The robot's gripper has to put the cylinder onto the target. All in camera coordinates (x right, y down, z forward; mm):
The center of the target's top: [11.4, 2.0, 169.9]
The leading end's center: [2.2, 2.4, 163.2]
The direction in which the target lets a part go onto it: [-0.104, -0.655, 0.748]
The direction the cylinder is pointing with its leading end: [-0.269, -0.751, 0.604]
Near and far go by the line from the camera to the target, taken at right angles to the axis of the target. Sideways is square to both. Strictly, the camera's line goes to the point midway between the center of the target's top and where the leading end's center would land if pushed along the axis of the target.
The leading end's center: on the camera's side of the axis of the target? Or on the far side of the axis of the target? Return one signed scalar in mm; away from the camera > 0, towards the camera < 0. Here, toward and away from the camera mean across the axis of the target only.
-5.8
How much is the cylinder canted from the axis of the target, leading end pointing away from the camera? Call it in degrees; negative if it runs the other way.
-11.3
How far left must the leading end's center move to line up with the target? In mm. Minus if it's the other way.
-8.8
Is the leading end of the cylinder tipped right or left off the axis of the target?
Left
